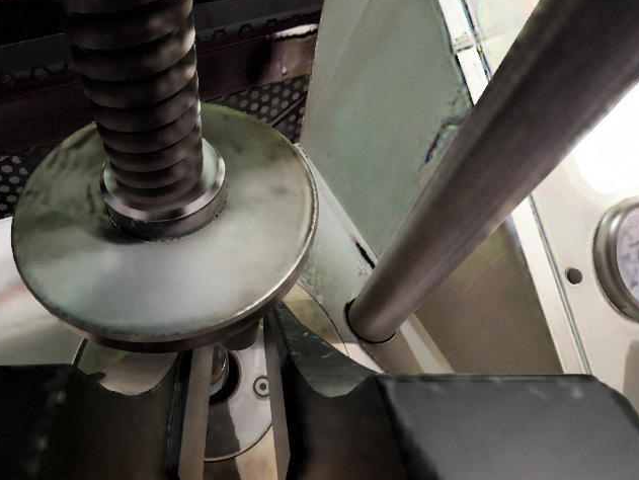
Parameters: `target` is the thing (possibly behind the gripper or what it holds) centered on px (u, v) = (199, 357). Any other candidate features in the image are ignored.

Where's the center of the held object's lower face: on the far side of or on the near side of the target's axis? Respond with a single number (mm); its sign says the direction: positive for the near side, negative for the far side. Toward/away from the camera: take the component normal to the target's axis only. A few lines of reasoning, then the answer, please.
Leading end at [236, 330], target at [199, 357]
Gap along the axis ≈ 11.0 mm
Pushed straight on, it lands at [236, 339]
Its miss has a component of 12.1 px to the far side
Scale that way ≈ 2.34 px/mm
Offset = 12.1 / 2.34 = 5.2 mm
=> -5.2
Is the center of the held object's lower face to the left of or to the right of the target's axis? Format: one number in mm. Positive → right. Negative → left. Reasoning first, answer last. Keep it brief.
Leading end at [236, 330], target at [199, 357]
Gap along the axis ≈ 11.0 mm
Pushed straight on, it lands at [236, 339]
Its miss has a component of 39.7 px right
Scale that way ≈ 2.33 px/mm
Offset = 39.7 / 2.33 = 17.0 mm
=> 17.0
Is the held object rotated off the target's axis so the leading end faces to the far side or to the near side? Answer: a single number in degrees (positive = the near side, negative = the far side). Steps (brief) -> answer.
If it were straight, the held object would be seen about 20° from end-on
It's seen about 27° from end-on
Its top leans 27 - 20 = 7° to the far side, so its leading end points to the near side
=> 7
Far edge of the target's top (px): [196, 329]
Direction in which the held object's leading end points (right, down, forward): [0.02, 0.69, 0.72]
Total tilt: 8°
